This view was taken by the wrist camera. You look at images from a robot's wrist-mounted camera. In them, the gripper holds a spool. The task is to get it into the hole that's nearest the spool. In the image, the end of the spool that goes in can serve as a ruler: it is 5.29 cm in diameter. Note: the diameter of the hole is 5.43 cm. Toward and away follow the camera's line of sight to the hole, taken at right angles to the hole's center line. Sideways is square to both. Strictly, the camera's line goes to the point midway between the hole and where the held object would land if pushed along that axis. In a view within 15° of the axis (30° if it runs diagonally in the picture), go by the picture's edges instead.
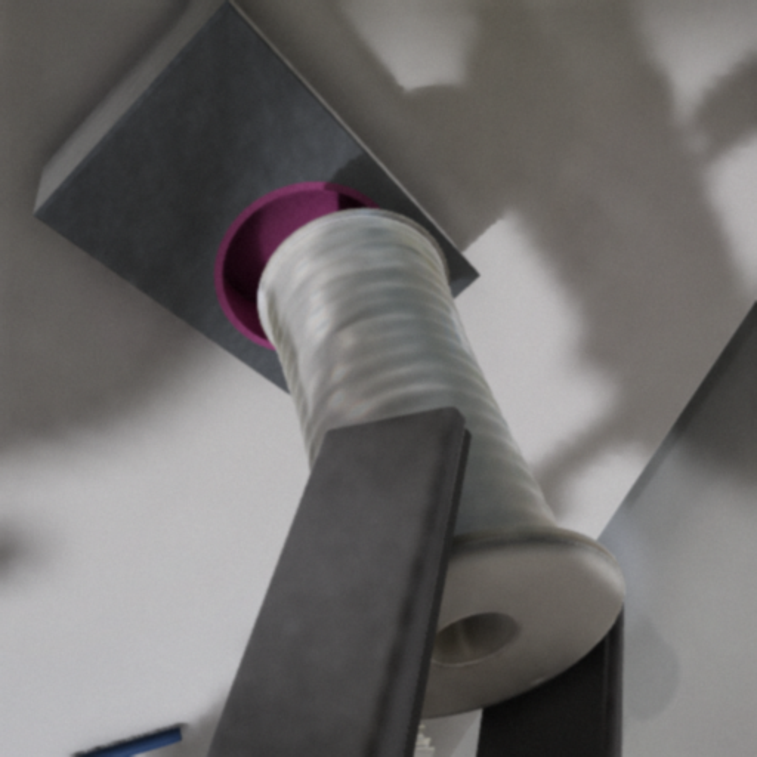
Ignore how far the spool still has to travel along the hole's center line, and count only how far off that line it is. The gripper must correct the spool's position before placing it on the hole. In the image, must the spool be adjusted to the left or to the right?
To the left
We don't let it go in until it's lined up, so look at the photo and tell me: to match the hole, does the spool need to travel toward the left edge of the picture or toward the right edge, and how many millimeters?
Toward the left edge, 8.7 mm
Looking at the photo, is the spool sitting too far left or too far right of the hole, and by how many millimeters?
Too far right, 8.7 mm
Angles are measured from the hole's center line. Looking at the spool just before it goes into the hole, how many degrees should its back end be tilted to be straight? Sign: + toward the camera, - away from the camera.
+2°
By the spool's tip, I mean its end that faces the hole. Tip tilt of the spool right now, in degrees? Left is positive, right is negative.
-5°
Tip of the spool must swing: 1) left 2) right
1
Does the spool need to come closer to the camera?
No.
